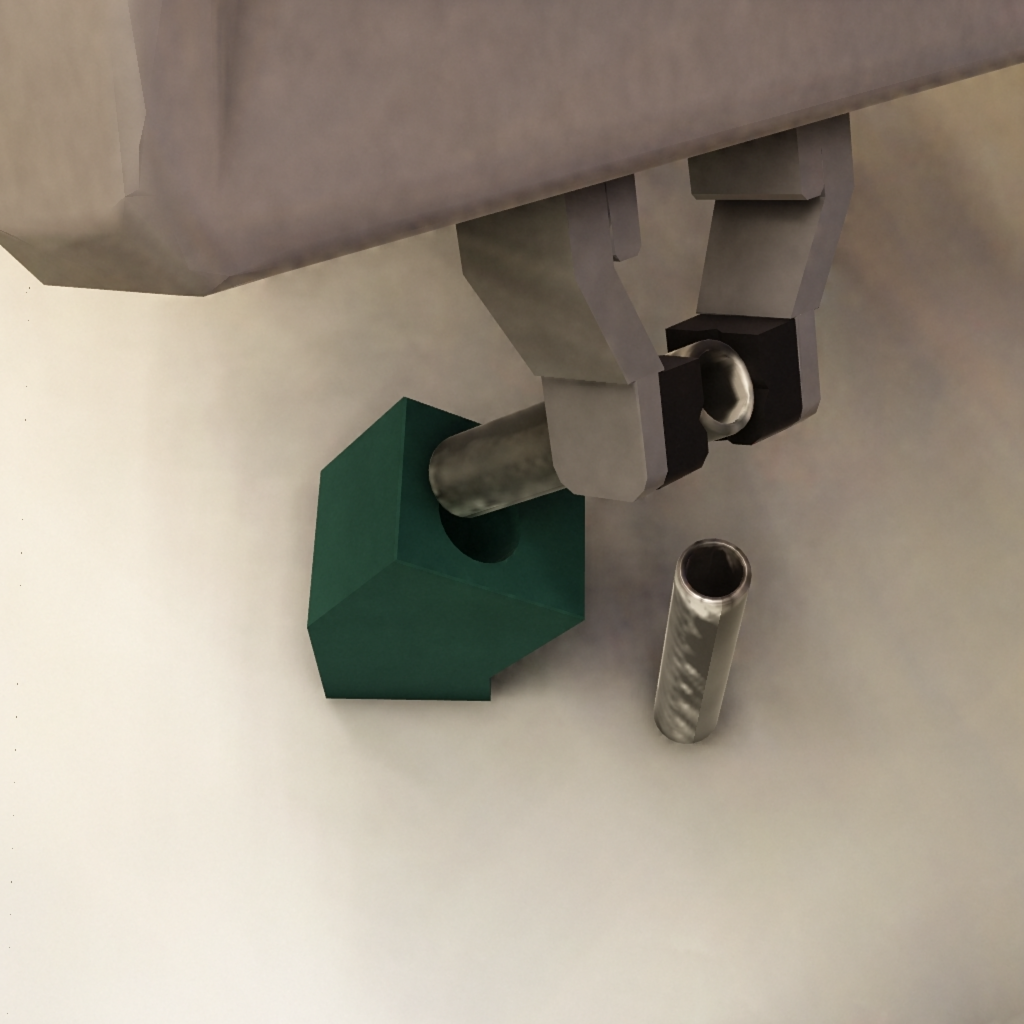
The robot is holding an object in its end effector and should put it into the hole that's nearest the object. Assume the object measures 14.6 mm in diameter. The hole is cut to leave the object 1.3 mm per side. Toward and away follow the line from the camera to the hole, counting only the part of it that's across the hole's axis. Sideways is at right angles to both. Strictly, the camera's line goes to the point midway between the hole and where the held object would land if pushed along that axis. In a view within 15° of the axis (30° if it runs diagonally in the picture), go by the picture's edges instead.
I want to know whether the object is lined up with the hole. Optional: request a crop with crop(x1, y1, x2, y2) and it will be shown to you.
crop(260, 340, 580, 660)
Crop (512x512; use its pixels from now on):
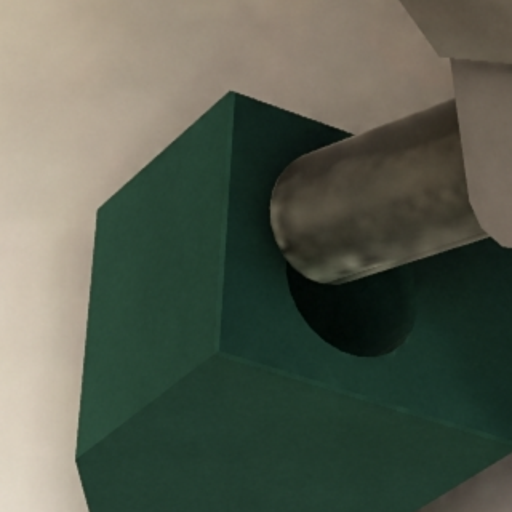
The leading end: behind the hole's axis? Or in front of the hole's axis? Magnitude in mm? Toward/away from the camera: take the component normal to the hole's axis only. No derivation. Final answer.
0.5 mm in front
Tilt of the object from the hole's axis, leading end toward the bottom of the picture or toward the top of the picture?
Up
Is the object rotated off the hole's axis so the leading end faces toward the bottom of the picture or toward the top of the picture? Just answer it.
Up
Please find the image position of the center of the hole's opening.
(352, 284)
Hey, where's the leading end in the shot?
(320, 220)
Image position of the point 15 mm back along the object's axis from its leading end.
(406, 190)
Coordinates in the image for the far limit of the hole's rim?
(398, 248)
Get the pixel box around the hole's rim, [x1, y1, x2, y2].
[286, 212, 417, 357]
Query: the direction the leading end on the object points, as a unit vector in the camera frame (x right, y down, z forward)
[-0.62, 0.20, 0.76]
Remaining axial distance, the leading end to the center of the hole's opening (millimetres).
2.8 mm
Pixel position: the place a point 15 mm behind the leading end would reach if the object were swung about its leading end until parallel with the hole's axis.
(395, 161)
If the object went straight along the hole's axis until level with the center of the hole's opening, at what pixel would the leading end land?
(307, 231)
